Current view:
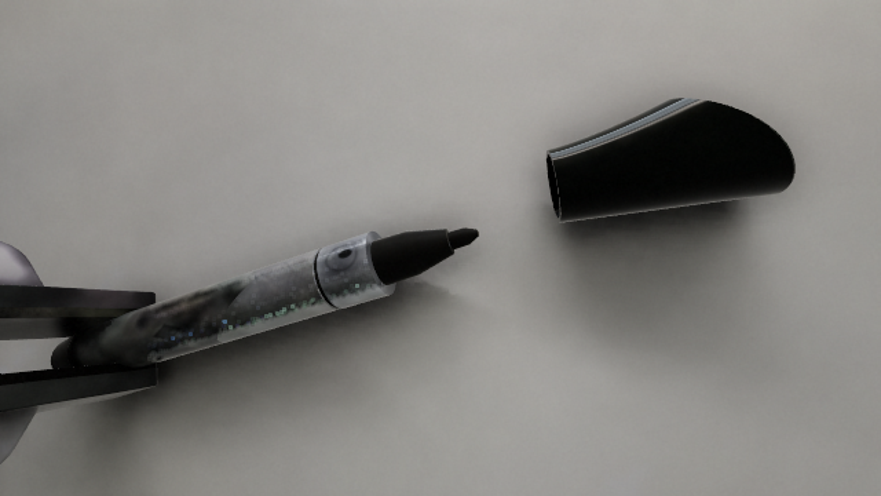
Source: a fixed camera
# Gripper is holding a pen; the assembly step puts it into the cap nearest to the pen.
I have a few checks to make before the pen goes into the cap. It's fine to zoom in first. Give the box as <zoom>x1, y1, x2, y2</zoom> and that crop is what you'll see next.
<zoom>340, 50, 620, 330</zoom>
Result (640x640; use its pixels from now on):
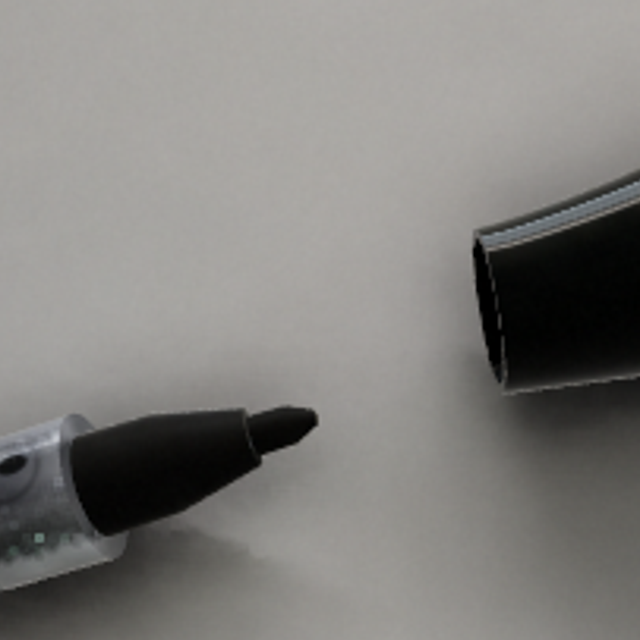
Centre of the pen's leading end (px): [318, 415]
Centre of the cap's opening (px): [488, 312]
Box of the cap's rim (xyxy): [474, 239, 503, 383]
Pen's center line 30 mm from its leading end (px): [41, 502]
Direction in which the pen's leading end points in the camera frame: [0.94, -0.29, -0.19]
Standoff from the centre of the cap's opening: 17.2 mm
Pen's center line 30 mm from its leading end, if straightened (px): [37, 467]
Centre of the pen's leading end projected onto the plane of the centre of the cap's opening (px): [502, 382]

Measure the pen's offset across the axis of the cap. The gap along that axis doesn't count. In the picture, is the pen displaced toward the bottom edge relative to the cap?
Yes

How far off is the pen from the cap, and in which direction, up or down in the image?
6.7 mm down

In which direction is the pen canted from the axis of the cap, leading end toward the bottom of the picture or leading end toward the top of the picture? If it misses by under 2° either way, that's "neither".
Up

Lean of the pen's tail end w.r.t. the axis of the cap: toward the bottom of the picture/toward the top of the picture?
Down

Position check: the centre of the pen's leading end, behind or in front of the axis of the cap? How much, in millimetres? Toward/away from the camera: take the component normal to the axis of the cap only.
Unclear from this view: probably between 7.0 mm in front and 4.0 mm behind. I'd look again from closer, or from another side.
